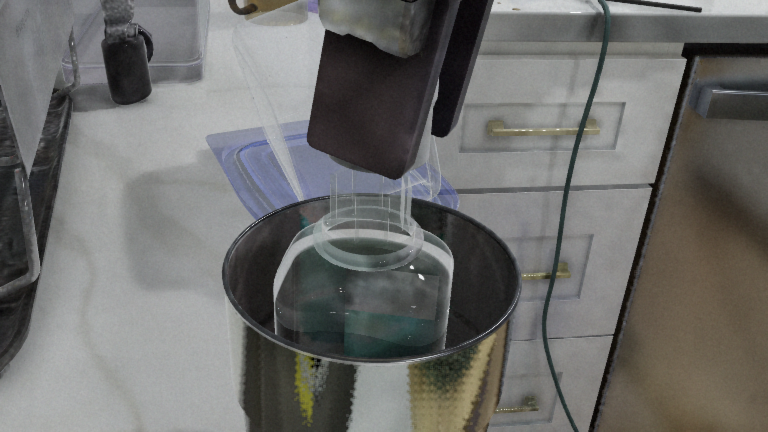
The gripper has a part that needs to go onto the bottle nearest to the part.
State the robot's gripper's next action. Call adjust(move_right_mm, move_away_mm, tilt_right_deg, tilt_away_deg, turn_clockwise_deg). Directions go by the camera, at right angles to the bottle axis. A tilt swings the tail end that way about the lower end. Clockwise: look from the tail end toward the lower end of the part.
adjust(-1.2, -11.0, -2, 0, 0)
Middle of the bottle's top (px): (370, 180)
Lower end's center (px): (377, 152)
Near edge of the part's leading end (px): (376, 174)
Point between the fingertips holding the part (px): (389, 139)
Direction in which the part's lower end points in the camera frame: [-0.07, 0.87, 0.49]
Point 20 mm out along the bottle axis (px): (373, 89)
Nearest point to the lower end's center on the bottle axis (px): (370, 173)
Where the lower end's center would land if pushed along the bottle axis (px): (377, 158)
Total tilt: 2 degrees
